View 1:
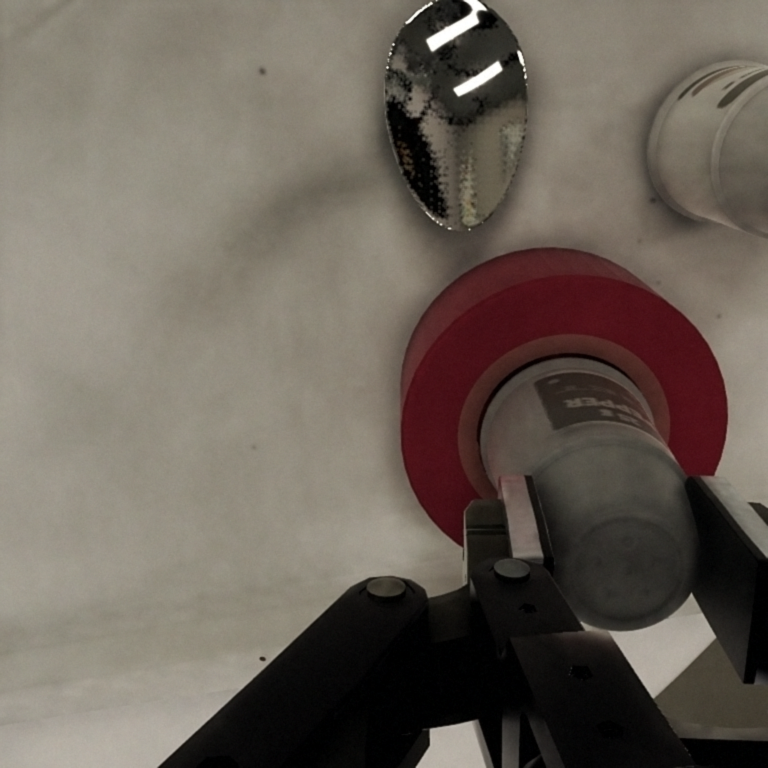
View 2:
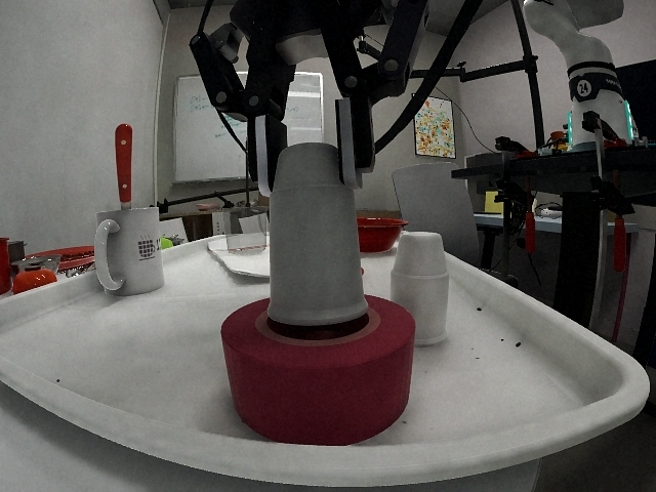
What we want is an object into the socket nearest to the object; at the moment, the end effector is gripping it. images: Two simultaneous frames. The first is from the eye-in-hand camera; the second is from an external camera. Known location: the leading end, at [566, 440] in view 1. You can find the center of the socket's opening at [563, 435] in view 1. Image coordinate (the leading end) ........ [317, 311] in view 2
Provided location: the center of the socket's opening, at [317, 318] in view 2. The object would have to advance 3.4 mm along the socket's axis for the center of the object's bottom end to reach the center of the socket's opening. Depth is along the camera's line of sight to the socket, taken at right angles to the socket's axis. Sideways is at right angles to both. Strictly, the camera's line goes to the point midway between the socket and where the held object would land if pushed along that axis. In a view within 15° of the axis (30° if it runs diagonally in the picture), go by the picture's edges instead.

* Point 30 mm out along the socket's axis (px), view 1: [587, 486]
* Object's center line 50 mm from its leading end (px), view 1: [601, 517]
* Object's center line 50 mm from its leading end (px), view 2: [311, 199]
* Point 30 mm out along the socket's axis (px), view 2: [315, 252]
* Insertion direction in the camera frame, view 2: [0.03, 0.99, 0.14]
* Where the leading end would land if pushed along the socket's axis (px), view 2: [318, 318]
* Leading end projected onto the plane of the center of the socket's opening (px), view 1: [563, 434]

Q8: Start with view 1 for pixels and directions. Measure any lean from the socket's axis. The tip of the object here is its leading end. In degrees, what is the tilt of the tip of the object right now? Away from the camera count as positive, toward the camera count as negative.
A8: +6°

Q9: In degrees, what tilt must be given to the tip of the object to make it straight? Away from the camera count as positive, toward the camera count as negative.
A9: -6°

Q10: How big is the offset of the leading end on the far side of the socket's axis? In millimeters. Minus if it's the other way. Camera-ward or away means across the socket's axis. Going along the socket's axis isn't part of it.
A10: 0

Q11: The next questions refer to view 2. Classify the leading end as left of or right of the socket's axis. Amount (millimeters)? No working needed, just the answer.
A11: 0 mm
